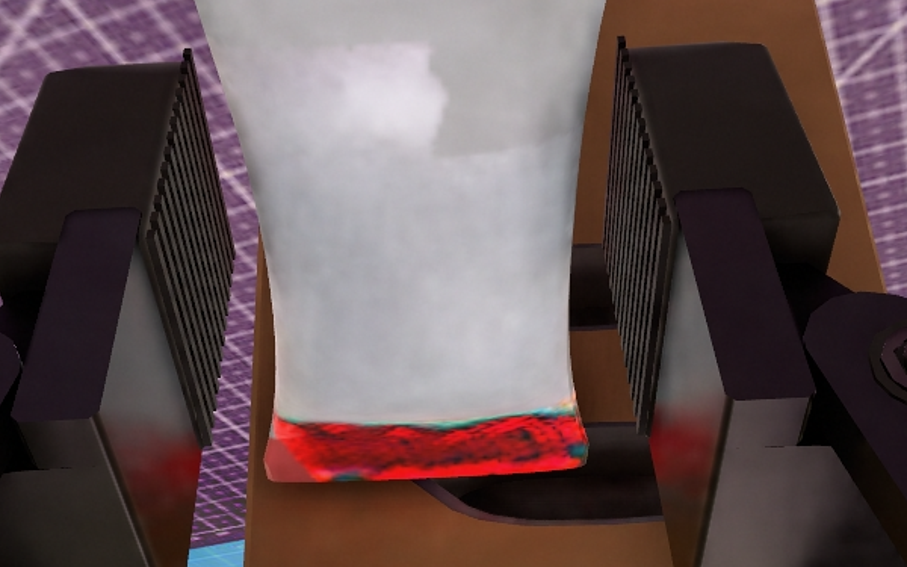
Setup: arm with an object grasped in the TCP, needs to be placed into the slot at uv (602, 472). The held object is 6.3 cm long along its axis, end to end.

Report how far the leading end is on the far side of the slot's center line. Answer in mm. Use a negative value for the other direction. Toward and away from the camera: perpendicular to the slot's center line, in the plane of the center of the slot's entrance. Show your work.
Leading end at (426, 473), slot at (602, 472)
Gap along the axis ≈ 2.0 mm
Pushed straight in, it lands at (426, 482)
Its miss has a component of 34.1 px toward the camera
Scale that way ≈ 10.48 px/mm
Offset = 34.1 / 10.48 = 3.3 mm
=> -3.3
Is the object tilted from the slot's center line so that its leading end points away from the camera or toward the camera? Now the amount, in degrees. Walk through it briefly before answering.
If it were straight, the object would be seen about 23° from end-on
It's seen about 33° from end-on
Its rear end leans 33 - 23 = 10° away from the camera, so its leading end points toward the camera
=> Toward, 10 degrees
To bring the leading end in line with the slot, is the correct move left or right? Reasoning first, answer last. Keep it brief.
Leading end at (426, 473), slot at (602, 472)
Gap along the axis ≈ 2.0 mm
Pushed straight in, it lands at (426, 482)
Its miss has a component of 173.3 px left
Scale that way ≈ 11.39 px/mm
Offset = 173.3 / 11.39 = 15.2 mm
=> Right
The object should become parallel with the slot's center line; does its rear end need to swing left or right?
Right
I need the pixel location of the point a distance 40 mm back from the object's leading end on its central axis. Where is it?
(405, 114)
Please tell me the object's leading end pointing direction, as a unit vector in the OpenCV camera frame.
[0.04, 0.63, 0.77]
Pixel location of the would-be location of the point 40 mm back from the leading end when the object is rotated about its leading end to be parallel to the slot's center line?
(417, 203)
